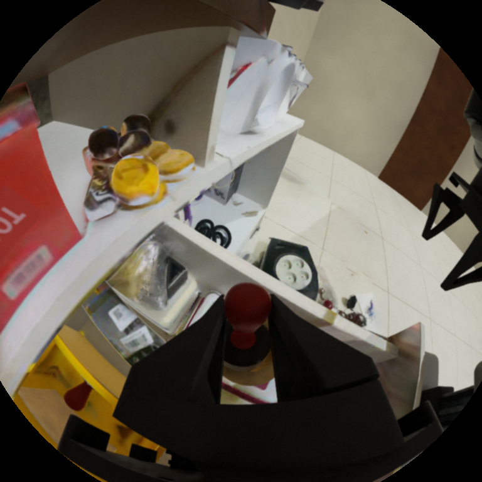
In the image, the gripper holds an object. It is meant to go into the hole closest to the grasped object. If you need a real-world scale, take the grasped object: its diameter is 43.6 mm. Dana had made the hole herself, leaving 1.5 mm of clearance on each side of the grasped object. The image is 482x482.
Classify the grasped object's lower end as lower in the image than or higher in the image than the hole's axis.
lower
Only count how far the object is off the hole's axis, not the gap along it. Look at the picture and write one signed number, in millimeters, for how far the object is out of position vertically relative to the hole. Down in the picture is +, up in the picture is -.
+2.5 mm
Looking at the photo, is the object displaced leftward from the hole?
Yes
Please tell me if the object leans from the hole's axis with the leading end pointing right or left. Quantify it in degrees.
right, 9 degrees
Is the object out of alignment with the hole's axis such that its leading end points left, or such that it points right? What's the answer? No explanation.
right
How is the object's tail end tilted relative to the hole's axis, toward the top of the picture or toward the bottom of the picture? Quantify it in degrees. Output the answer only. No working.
up, 14 degrees
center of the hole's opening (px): [251, 345]
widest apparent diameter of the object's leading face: 54 px
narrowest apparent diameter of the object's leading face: 47 px
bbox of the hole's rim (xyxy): [224, 320, 276, 371]
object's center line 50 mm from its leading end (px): [246, 314]
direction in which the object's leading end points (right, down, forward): [-0.05, 0.82, 0.58]
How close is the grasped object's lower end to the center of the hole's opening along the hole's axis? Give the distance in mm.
Hard to tell from this far: probably 0 to 13 mm. A closer look would settle it.
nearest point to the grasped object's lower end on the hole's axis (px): [254, 343]
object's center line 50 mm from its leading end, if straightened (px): [260, 333]
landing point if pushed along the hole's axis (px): [239, 348]
